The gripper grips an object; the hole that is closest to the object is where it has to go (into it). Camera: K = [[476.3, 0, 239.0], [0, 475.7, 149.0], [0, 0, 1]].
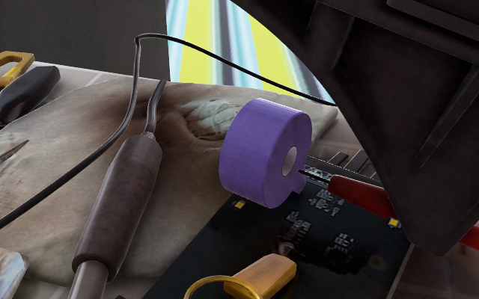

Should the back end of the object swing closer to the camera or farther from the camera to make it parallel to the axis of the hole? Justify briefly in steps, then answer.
If it were straight, the object would be seen about 71° from end-on
It's seen about 80° from end-on
Its back end leans 80 - 71 = 9° farther from the camera, so its leading end points closer to the camera
=> Closer
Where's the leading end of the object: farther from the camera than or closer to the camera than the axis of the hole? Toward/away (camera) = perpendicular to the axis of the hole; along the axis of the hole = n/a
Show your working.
Leading end at [296, 170], hole at [289, 161]
Gap along the axis ≈ 1.9 mm
Pushed straight in, it lands at [292, 168]
Its miss has a component of 4.8 px farther from the camera
Scale that way ≈ 0.91 px/mm
Offset = 4.8 / 0.91 = 5.3 mm
=> Farther
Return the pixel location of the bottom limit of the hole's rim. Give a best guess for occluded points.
[284, 175]
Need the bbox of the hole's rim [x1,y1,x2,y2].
[282, 146, 296, 175]
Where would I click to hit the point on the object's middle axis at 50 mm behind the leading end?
[431, 221]
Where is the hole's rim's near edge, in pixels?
[284, 159]
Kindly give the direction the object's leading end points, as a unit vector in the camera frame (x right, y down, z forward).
[-0.89, -0.34, 0.29]
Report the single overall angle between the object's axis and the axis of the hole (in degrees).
9 degrees
